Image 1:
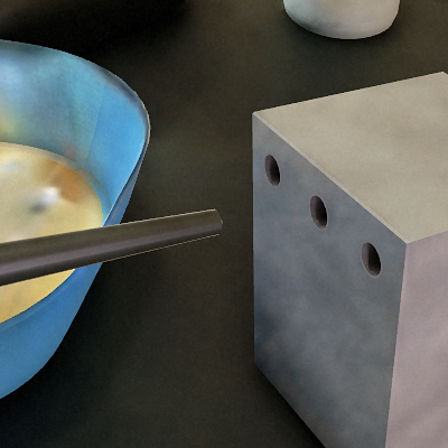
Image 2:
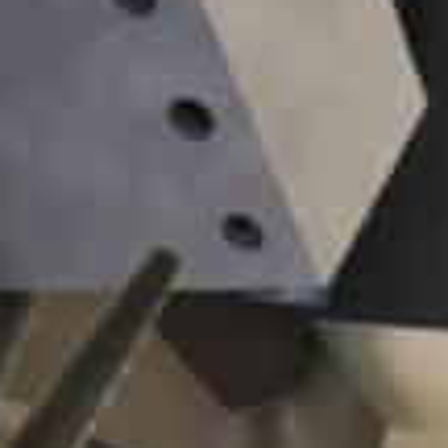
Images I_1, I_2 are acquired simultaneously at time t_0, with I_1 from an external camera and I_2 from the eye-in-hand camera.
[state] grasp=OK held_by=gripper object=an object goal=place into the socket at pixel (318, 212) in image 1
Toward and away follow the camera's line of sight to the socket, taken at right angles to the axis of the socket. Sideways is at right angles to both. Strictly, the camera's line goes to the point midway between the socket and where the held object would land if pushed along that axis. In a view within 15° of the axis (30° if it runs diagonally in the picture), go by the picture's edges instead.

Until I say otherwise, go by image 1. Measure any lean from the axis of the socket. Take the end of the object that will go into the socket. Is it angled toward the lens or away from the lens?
Away from the lens
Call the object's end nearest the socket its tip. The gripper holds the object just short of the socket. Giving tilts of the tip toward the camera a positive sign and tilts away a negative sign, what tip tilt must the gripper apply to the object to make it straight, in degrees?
+3°
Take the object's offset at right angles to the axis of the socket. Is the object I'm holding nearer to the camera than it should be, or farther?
It's nearer than it should be.
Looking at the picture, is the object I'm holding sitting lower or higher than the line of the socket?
higher
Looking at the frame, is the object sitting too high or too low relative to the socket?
Too high
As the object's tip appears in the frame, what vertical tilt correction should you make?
Tip tilted up
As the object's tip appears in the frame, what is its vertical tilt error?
Tip tilted down
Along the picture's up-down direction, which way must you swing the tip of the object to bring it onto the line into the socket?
Upward
